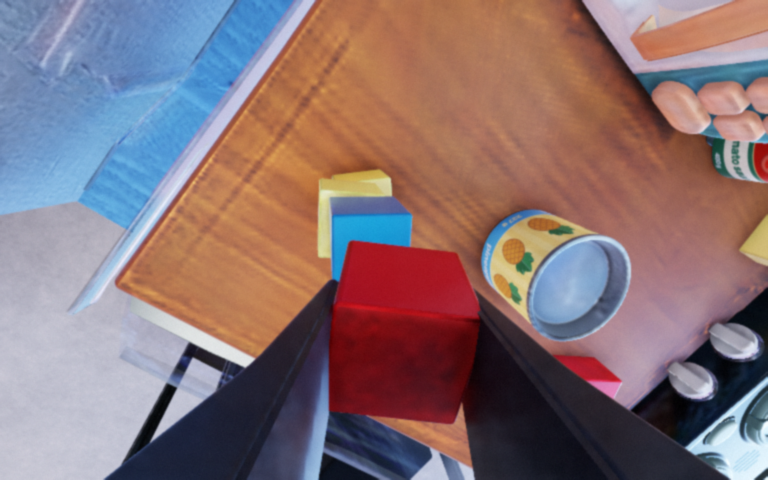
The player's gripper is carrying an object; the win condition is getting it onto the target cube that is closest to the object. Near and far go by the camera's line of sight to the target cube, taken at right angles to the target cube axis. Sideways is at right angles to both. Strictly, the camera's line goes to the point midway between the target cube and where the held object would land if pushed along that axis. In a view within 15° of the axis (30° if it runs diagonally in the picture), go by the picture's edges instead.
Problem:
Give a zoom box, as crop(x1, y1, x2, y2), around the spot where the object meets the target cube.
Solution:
crop(250, 130, 480, 360)
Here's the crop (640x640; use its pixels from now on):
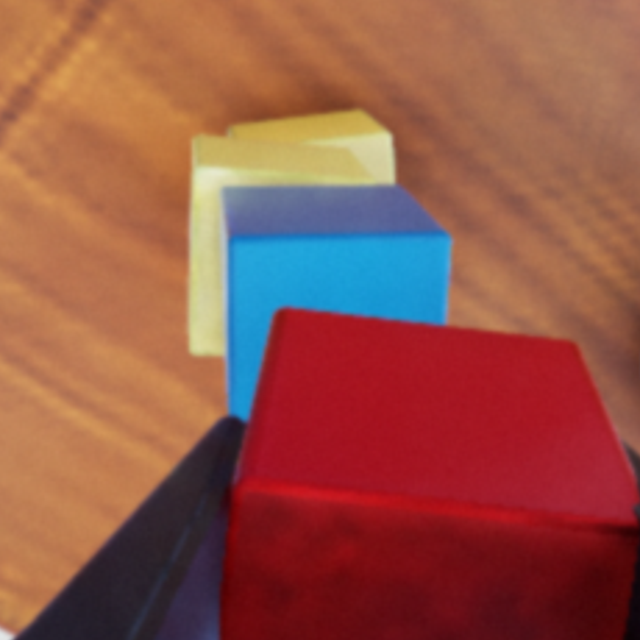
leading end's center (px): (405, 449)
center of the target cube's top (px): (340, 341)
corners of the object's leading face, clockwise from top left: (274, 299), (584, 339), (521, 578), (246, 546)
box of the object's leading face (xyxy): [246, 299, 584, 578]
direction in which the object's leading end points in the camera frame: [0.00, -0.42, 0.91]
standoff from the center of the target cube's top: 30.7 mm
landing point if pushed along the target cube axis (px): (353, 338)
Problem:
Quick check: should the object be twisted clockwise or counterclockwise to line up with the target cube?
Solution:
counterclockwise
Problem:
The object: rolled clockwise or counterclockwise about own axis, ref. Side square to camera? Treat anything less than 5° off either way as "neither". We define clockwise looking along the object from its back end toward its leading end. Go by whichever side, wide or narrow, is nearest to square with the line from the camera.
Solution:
clockwise
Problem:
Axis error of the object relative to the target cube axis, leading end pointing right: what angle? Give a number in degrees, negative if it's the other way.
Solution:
12
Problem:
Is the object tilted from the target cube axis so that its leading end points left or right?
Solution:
right
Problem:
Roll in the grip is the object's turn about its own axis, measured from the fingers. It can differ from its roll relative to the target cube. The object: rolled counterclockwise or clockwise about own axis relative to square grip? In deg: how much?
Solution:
clockwise, 6°
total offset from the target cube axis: 1.8 mm
